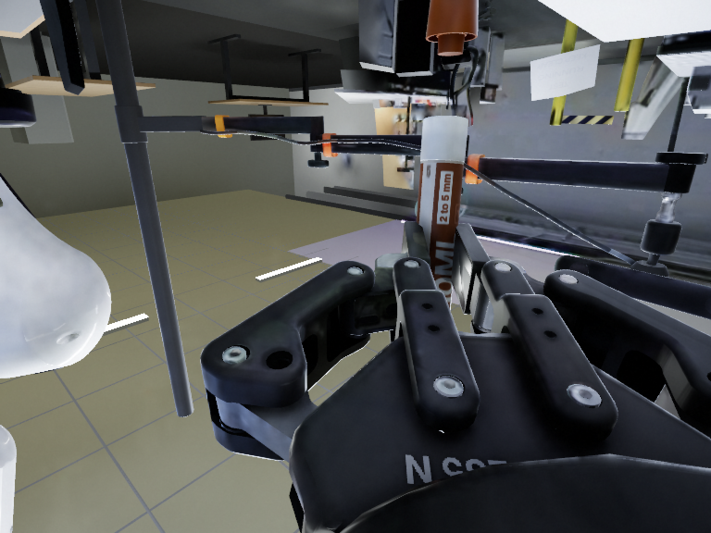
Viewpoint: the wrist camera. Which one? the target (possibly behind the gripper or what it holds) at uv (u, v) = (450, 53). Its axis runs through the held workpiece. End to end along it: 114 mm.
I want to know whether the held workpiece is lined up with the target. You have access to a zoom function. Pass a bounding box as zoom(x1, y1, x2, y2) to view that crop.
zoom(350, 0, 540, 190)
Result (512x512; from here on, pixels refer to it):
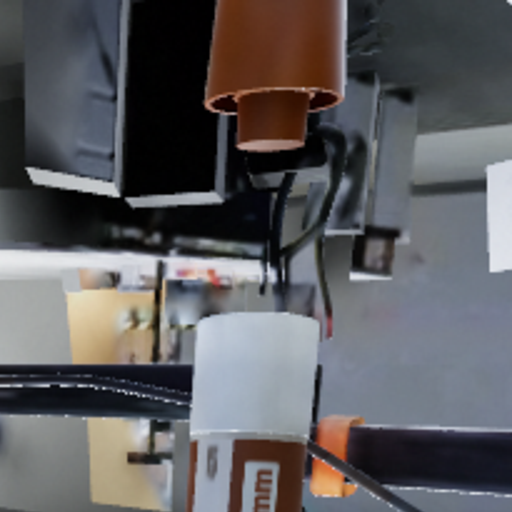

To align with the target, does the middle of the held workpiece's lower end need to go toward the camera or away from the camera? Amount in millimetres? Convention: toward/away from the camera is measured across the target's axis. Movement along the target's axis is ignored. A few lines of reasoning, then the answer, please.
Leading end at x=258, y=323, target at x=270, y=145
Gap along the axis ≈ 23.0 mm
Pushed straight on, it lands at x=270, y=150
Its miss has a component of 4.7 px away from the camera
Scale that way ≈ 1.16 px/mm
Offset = 4.7 / 1.16 = 4.1 mm
So: toward, 4.1 mm

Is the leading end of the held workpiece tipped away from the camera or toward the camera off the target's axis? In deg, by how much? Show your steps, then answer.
If it were straight, the held workpiece would be seen about 89° from end-on
It's seen about 80° from end-on
Its tail end leans 89 - 80 = 9° toward the camera, so its leading end points away from the camera
So: away, 9°

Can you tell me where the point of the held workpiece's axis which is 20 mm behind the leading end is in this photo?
x=246, y=461

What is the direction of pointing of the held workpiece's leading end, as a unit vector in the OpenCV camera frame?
[0.05, -0.98, -0.18]
